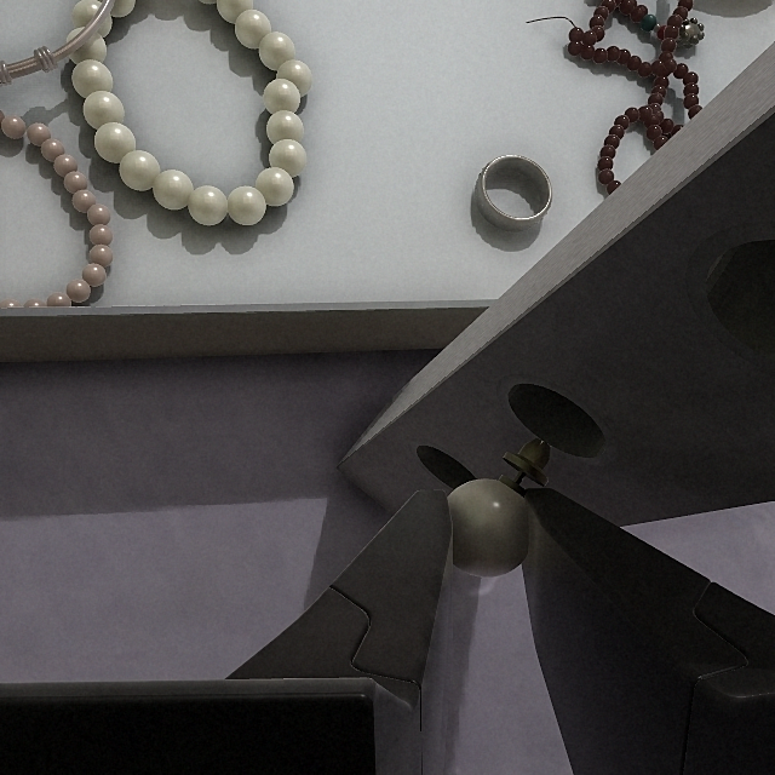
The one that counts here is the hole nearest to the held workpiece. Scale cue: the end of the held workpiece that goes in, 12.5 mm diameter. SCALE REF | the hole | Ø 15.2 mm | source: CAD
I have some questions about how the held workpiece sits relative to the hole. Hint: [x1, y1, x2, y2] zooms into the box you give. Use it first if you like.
[370, 340, 660, 630]
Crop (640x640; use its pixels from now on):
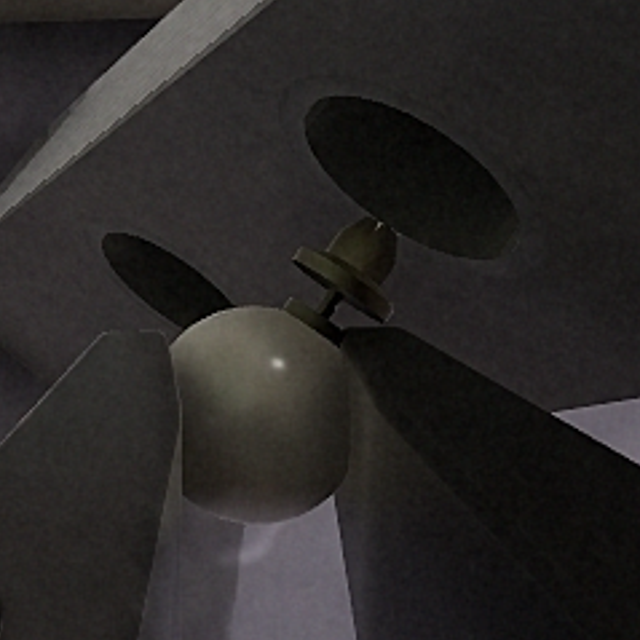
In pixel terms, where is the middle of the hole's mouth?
(408, 179)
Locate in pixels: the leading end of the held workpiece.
(384, 224)
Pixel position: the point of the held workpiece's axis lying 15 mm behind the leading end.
(245, 428)
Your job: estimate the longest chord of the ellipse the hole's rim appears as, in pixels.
249
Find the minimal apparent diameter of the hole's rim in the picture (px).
108
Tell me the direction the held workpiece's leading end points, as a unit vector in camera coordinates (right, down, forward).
[0.57, -0.81, 0.08]
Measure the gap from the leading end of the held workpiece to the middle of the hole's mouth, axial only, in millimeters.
3.5
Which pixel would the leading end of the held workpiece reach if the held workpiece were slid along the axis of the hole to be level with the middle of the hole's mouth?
(413, 182)
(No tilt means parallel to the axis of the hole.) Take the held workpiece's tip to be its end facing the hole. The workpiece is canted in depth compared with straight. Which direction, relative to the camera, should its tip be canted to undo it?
Away from the camera
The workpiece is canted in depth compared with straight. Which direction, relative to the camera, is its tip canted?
Toward the camera
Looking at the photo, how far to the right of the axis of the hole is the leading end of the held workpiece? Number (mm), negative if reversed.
0.3
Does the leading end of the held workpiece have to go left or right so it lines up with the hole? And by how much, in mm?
0.3 mm left
